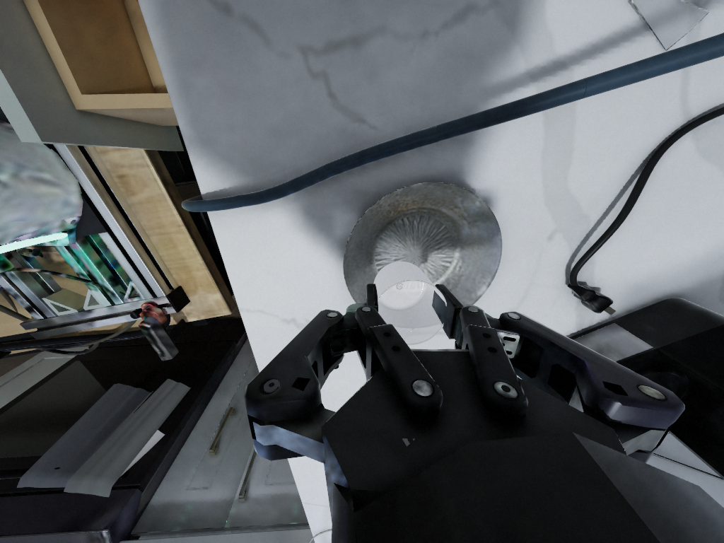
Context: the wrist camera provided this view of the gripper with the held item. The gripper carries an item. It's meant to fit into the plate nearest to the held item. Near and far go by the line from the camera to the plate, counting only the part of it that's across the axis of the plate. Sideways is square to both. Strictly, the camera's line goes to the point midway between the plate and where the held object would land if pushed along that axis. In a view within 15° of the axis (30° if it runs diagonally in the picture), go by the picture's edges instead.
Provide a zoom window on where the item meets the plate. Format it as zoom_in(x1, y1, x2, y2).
zoom_in(190, 70, 580, 460)
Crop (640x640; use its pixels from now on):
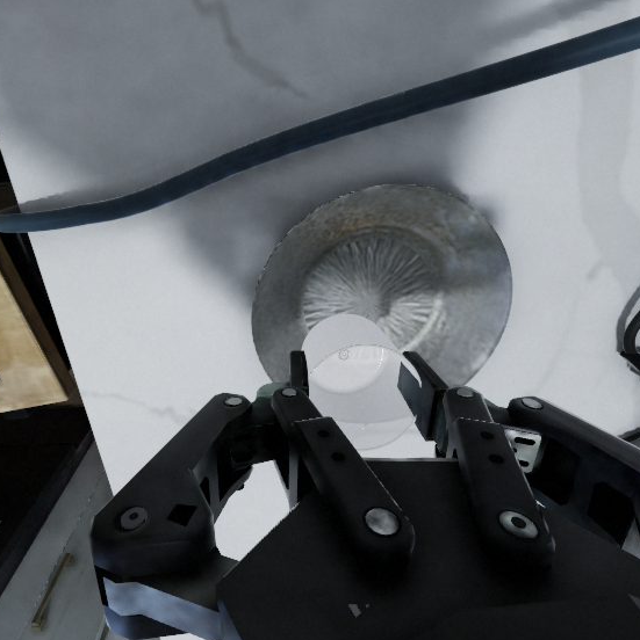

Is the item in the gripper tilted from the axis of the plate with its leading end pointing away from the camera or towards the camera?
Away

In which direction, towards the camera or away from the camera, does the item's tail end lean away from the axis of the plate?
Towards

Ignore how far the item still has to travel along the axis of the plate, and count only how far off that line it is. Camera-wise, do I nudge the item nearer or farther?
nearer

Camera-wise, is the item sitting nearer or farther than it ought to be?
farther

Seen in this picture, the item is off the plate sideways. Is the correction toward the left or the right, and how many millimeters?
Toward the right, 23.9 mm

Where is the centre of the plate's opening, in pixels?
(380, 322)

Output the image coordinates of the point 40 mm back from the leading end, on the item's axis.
(358, 390)

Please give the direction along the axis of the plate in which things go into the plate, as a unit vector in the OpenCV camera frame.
[-0.04, -0.44, 0.90]

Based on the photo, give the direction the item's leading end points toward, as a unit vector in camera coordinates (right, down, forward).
[0.01, -0.31, 0.95]

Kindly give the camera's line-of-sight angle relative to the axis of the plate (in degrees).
30°

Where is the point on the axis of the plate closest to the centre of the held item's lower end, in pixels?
(383, 327)

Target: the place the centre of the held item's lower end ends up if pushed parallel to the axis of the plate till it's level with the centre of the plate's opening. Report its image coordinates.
(341, 349)

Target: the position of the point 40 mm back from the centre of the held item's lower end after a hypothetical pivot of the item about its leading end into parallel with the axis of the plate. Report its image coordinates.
(361, 401)
